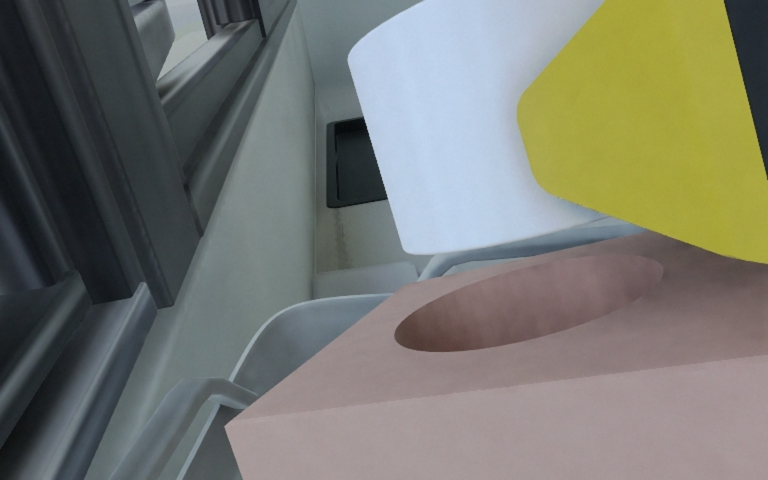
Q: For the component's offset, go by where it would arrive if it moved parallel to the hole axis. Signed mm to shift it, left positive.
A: 11.2 mm
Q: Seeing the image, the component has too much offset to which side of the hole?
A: The right
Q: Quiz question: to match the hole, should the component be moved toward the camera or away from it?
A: Away from it
